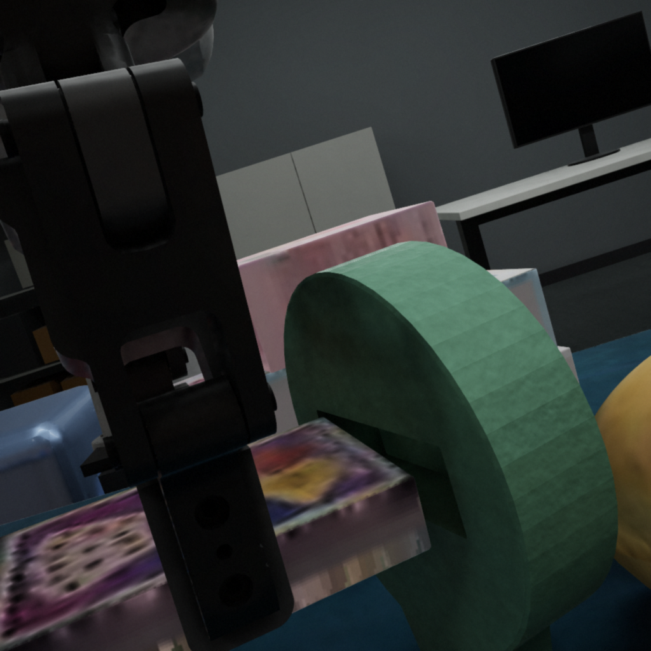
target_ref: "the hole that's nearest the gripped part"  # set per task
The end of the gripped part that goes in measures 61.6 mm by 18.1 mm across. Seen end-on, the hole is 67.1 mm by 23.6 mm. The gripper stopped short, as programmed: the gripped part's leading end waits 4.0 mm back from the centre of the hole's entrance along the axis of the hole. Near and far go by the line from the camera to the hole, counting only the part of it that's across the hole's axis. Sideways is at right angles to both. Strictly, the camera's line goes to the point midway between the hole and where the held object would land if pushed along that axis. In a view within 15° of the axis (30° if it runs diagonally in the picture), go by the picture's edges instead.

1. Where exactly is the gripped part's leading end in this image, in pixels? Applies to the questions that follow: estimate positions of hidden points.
x=372, y=471

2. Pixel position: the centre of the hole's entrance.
x=380, y=465

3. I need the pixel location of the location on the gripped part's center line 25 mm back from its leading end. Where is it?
x=285, y=507

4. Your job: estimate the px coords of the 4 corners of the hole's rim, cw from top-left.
x=315, y=409, x=439, y=446, x=468, y=539, x=338, y=478

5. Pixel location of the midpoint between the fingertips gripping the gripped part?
x=208, y=556

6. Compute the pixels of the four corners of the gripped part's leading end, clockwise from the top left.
x=323, y=415, x=419, y=473, x=437, y=546, x=338, y=469

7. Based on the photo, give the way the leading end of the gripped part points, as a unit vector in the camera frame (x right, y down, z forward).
[0.90, -0.30, 0.31]

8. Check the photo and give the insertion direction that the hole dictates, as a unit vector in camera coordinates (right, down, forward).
[0.85, -0.34, 0.40]

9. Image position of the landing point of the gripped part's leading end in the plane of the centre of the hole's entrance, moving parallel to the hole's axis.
x=384, y=465

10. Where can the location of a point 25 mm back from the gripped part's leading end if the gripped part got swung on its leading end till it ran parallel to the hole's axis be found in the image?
x=290, y=513

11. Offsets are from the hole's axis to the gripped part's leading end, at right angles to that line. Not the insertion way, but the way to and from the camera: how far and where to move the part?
2.5 mm farther from the camera

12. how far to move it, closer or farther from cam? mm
farther, 2.5 mm

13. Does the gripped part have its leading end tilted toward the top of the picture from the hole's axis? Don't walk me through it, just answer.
no

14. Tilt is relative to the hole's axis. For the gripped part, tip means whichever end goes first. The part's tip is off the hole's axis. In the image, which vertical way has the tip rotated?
Down

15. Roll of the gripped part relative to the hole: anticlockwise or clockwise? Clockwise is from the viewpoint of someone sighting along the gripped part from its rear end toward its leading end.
clockwise

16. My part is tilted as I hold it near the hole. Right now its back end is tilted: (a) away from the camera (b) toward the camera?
a

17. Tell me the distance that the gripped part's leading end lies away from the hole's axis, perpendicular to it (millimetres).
2.6
